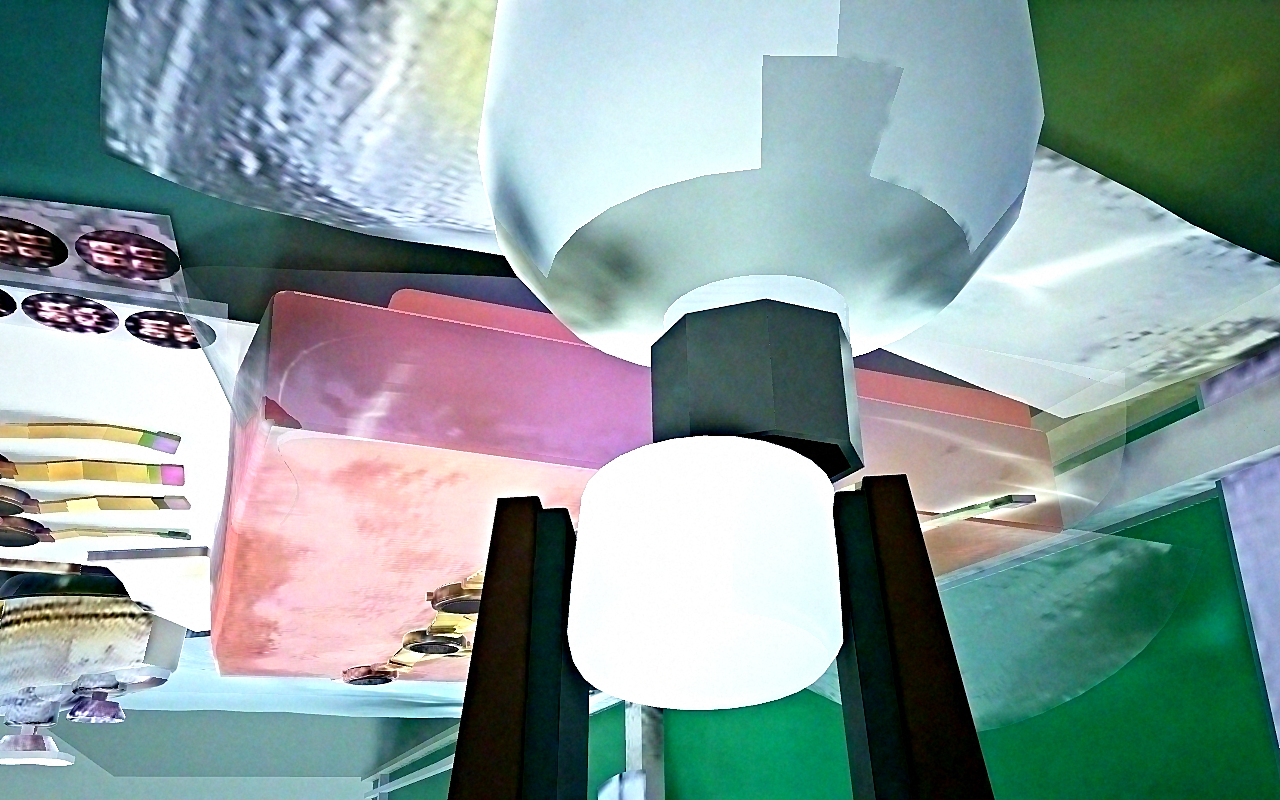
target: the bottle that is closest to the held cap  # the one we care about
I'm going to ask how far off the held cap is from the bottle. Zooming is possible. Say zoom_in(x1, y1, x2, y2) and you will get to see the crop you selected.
zoom_in(520, 280, 1040, 800)
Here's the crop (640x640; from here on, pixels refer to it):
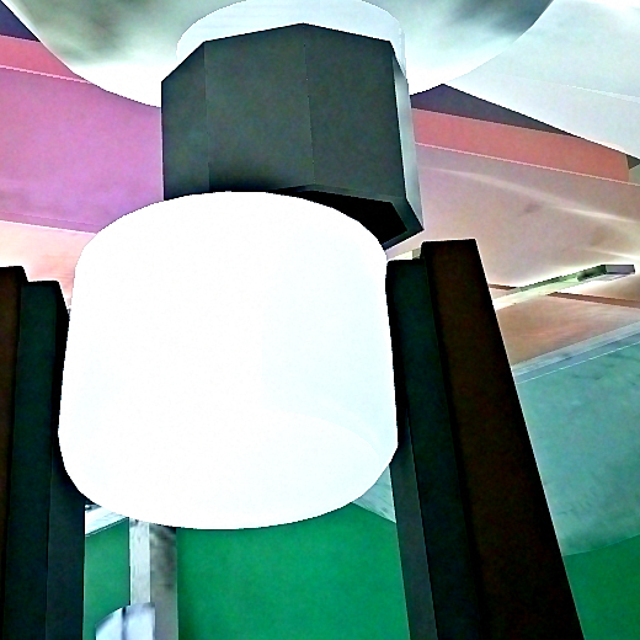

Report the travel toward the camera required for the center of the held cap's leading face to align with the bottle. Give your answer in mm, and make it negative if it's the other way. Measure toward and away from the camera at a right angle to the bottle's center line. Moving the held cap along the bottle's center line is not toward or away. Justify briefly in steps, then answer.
Leading end at (230, 279), bottle at (296, 230)
Gap along the axis ≈ 4.1 mm
Pushed straight on, it lands at (228, 235)
Its miss has a component of 1.6 px away from the camera
Scale that way ≈ 3.57 px/mm
Offset = 1.6 / 3.57 = 0.4 mm
Answer: 0.4

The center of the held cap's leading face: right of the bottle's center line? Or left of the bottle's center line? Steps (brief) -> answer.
Leading end at (230, 279), bottle at (296, 230)
Gap along the axis ≈ 4.1 mm
Pushed straight on, it lands at (228, 235)
Its miss has a component of 67.9 px left
Scale that way ≈ 11.04 px/mm
Offset = 67.9 / 11.04 = 6.2 mm
Answer: left

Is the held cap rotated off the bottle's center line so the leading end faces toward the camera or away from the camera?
away
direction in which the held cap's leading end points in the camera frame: [0.00, -0.81, 0.59]
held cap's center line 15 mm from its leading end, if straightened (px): (238, 447)
